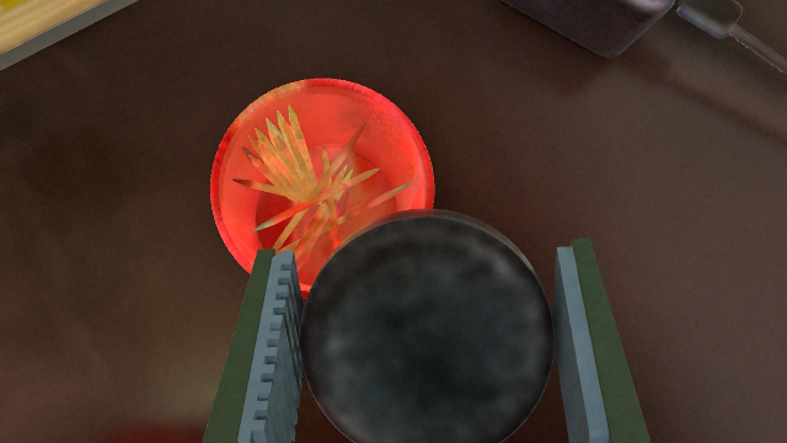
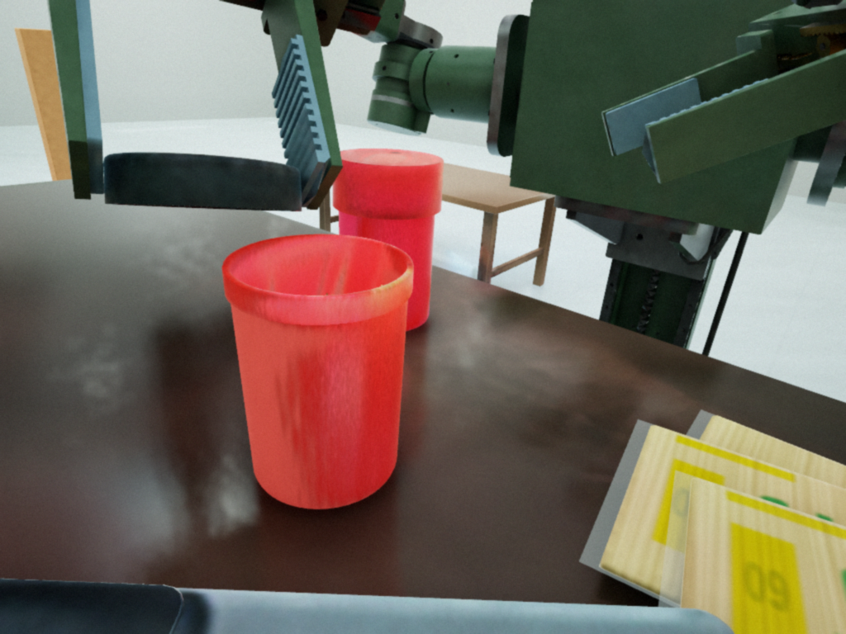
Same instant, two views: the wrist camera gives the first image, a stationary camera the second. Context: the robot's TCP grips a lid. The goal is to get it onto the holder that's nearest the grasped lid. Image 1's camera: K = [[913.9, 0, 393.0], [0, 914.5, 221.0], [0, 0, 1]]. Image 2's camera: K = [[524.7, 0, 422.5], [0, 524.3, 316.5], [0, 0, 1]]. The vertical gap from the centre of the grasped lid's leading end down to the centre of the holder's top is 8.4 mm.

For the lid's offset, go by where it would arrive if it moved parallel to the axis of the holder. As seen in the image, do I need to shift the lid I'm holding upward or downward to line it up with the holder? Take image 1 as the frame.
upward

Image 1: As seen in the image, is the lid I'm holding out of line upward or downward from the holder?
downward

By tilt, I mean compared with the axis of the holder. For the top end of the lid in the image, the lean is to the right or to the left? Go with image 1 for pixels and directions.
left

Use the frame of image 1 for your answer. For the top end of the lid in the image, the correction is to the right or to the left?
right

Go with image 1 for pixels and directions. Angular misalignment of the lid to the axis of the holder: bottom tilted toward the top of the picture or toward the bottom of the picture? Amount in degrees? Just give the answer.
14° up

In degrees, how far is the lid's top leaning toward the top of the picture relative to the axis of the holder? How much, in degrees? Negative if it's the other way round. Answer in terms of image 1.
-14
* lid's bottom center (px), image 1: (426, 329)
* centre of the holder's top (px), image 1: (323, 187)
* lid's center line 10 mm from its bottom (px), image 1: (425, 342)
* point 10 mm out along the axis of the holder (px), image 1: (322, 181)
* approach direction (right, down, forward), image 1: [-0.06, 0.10, 0.99]
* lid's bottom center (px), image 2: (209, 207)
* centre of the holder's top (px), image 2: (320, 260)
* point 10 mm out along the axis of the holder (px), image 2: (319, 224)
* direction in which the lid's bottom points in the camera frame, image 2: [-0.03, 0.98, 0.18]
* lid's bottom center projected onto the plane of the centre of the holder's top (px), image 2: (213, 235)
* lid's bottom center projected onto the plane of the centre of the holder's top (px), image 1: (423, 328)
